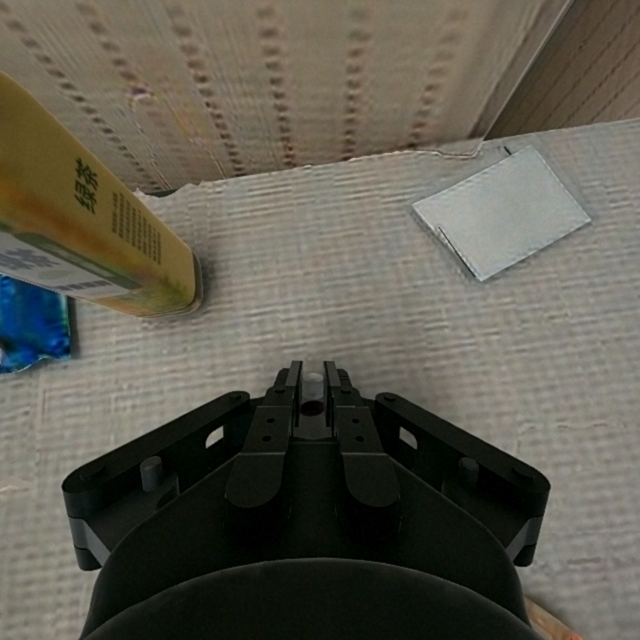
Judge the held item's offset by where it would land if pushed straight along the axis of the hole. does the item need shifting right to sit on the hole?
no
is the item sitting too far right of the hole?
yes
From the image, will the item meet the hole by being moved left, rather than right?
Yes
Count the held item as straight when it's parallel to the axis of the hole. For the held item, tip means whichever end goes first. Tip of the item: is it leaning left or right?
Left.
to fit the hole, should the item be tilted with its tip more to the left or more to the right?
right
